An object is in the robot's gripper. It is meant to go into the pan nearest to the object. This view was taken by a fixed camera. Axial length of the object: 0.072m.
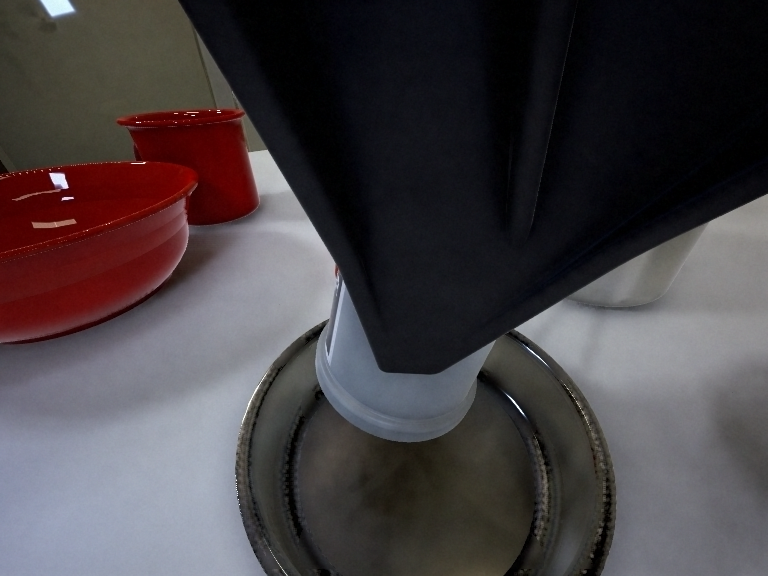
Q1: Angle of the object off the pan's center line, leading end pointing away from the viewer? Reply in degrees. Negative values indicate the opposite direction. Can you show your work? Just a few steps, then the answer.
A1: If it were straight, the object would be seen about 41° from end-on
It's seen about 40° from end-on
Its upper end leans 41 - 40 = 1° toward the viewer, so its leading end points away from the viewer
Answer: 1

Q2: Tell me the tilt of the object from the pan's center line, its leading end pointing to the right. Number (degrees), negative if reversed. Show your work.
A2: Leading end at (394, 367)
10 mm back along its center line: (401, 344)
If it were straight, that would be at (394, 343)
The difference has a component of 7.7 px to the right
At about 3.57 px/mm, that's 7.7 / 3.57 = 2.2 mm
Its upper end leans asin(2.2 / 10) = 13° that way, so its leading end points to the left
Answer: -13

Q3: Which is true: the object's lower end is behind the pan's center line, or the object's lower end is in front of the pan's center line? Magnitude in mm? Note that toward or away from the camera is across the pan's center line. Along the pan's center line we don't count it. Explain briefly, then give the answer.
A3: Leading end at (394, 367), pan at (416, 402)
Gap along the axis ≈ 6.3 mm
Pushed straight in, it lands at (394, 380)
Its miss has a component of 20.2 px away from the viewer
Scale that way ≈ 2.81 px/mm
Offset = 20.2 / 2.81 = 7.2 mm
Answer: behind, 7.2 mm

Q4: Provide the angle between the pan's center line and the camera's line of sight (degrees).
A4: 35 degrees
